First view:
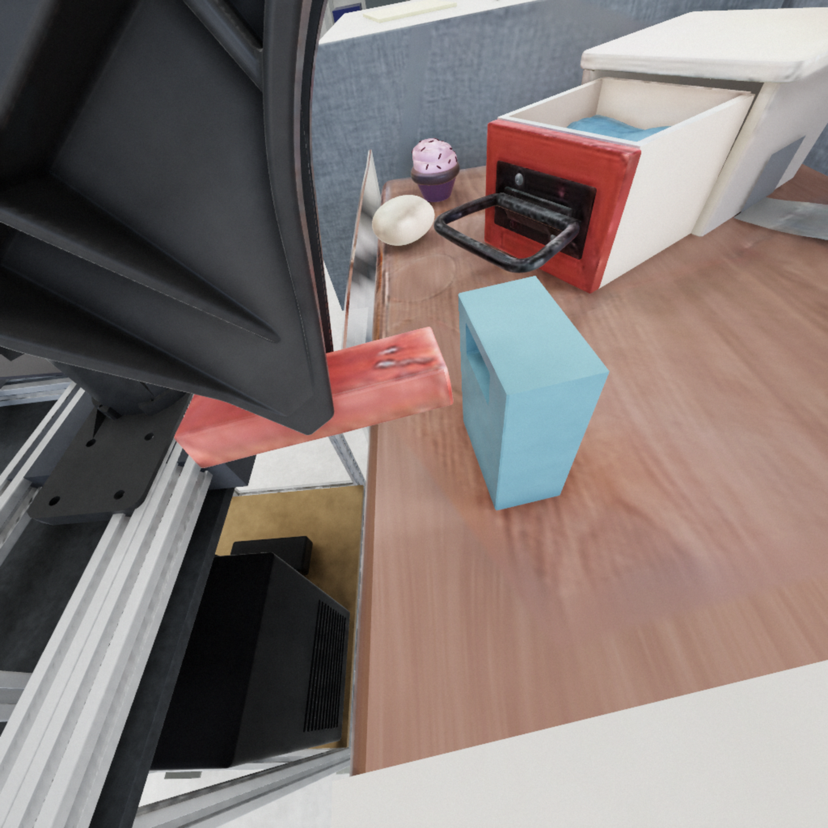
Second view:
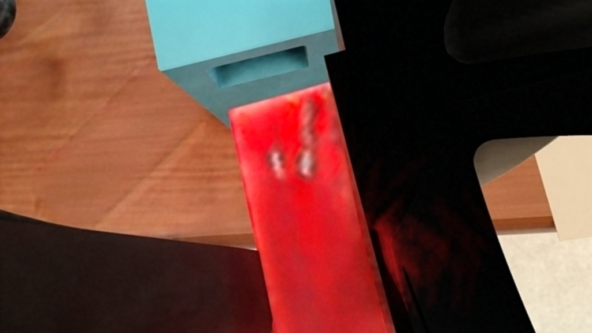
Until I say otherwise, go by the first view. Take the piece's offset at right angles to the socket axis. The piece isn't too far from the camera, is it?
No, it isn't.
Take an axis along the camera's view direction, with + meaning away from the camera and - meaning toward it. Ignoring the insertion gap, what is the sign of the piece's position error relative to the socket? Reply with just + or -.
-
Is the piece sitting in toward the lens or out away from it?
in
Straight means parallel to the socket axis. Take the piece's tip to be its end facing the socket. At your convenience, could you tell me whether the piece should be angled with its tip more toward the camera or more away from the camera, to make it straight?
Away
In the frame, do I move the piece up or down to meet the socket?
down
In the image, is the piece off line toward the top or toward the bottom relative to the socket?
Toward the top
